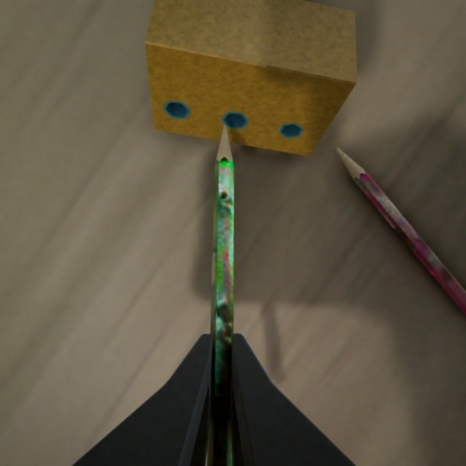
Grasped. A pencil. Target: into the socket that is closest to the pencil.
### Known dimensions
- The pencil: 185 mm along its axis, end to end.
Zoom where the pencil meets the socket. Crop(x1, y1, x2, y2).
crop(140, 50, 280, 190)
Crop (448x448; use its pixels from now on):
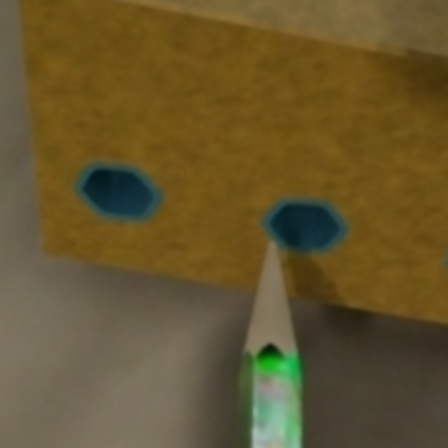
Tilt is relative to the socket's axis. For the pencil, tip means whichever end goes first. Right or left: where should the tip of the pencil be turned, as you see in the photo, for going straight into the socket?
right
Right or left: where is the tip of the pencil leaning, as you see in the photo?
left
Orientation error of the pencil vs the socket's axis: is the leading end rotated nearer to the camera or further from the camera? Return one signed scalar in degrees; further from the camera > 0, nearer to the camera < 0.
3
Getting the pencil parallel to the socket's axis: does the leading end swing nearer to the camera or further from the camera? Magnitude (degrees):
3 degrees nearer
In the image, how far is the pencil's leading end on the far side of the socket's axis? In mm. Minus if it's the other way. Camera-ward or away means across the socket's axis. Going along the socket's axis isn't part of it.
-4.0
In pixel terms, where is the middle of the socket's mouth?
(304, 226)
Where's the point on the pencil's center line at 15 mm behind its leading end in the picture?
(270, 339)
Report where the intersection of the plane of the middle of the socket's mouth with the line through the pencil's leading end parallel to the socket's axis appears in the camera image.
(277, 203)
